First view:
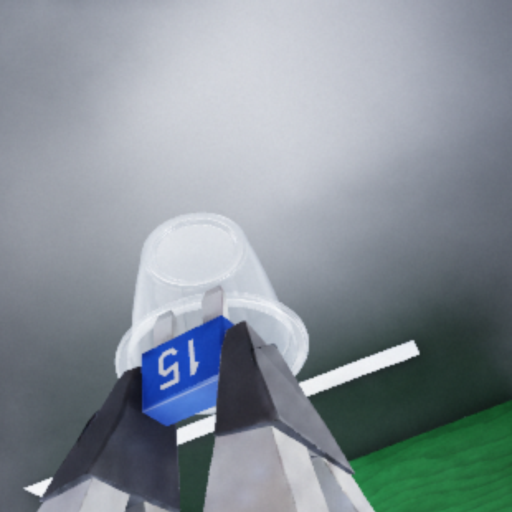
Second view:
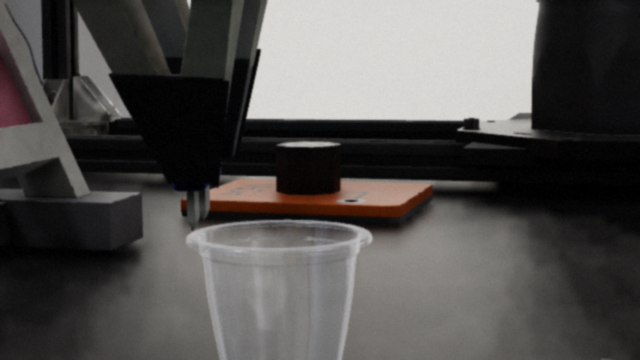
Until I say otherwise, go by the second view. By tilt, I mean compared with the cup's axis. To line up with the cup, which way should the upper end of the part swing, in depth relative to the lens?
Away from the lens
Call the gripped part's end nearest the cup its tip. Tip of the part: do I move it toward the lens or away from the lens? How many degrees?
Toward the lens, 4°
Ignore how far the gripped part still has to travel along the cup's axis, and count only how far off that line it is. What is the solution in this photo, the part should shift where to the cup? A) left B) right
B
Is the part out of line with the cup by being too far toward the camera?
No
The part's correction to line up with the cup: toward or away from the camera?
Toward
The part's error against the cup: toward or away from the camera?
Away
